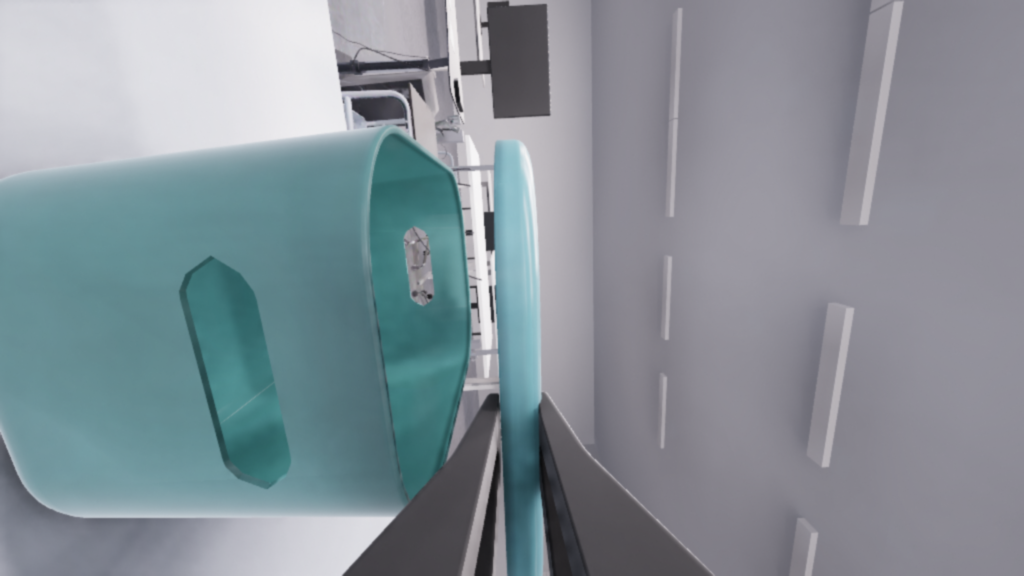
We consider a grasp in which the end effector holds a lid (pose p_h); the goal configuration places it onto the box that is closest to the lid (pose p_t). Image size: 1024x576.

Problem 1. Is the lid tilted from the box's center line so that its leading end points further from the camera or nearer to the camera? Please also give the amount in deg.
1° further
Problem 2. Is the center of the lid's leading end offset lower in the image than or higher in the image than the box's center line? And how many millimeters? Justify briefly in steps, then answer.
Leading end at x=507, y=315, box at x=447, y=290
Gap along the axis ≈ 38.2 mm
Pushed straight on, it lands at x=445, y=318
Its miss has a component of 28.3 px toward the bottom of the picture
Scale that way ≈ 1.56 px/mm
Offset = 28.3 / 1.56 = 18.1 mm
So: 18.1 mm lower
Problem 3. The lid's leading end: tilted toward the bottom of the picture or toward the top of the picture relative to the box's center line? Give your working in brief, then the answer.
Leading end at x=507, y=315
10 mm back along its center line: x=523, y=314
If it were straight, that would be at x=523, y=314
The difference has a component of 0.5 px toward the bottom of the picture
At about 1.61 px/mm, that's 0.5 / 1.61 = 0.3 mm
Its back end leans asin(0.3 / 10) = 2° that way, so its leading end points toward the top of the picture
So: Up
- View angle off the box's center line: 80°
